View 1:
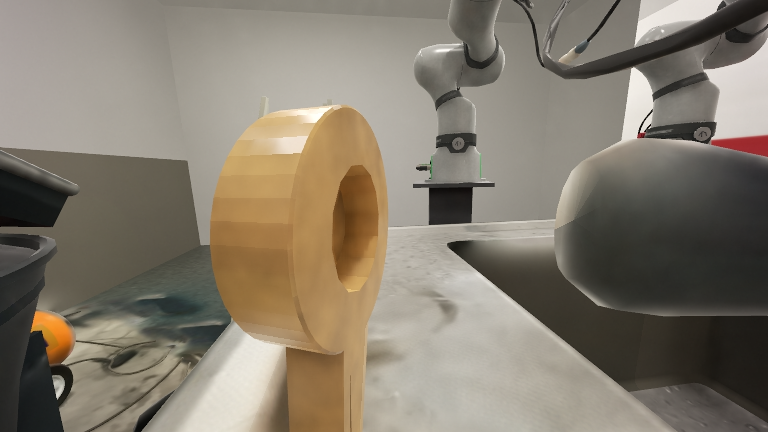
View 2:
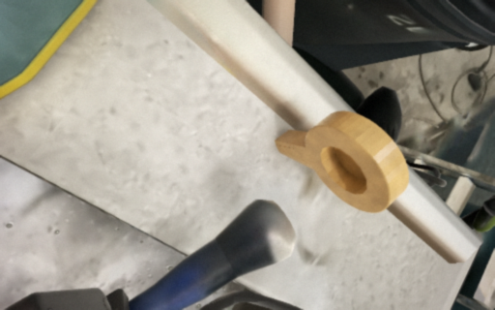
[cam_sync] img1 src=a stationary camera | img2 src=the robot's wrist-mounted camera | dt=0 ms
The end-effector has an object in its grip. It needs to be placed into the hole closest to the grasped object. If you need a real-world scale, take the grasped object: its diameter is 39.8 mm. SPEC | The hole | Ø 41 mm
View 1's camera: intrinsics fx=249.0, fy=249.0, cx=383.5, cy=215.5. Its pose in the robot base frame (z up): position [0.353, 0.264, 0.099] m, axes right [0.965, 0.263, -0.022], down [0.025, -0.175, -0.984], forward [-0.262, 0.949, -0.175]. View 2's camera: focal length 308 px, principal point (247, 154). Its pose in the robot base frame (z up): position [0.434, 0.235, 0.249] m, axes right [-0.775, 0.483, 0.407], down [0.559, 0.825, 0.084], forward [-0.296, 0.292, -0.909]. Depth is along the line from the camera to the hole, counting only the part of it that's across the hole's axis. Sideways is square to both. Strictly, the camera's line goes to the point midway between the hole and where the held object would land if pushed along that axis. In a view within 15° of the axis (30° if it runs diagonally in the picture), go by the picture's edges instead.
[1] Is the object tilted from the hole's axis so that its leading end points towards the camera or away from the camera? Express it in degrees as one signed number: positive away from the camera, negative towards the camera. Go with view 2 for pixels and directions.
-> -1
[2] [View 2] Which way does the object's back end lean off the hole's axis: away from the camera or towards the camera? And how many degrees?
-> away, 1°
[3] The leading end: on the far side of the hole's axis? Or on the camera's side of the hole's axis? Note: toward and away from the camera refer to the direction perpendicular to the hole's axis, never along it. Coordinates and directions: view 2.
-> camera's side
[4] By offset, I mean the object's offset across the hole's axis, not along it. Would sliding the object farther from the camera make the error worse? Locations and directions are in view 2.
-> No
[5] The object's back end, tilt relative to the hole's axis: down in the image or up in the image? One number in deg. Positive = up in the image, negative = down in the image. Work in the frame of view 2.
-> +7
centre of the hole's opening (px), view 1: (360, 227)
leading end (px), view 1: (573, 220)
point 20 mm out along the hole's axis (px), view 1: (422, 229)
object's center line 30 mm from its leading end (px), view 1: (745, 237)
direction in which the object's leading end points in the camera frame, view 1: [-0.93, -0.12, 0.34]
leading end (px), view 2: (282, 220)
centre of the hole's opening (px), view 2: (342, 170)
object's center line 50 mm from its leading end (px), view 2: (212, 265)
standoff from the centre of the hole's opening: 57.8 mm
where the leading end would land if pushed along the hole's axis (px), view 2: (345, 167)
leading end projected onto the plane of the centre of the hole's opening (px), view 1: (356, 214)
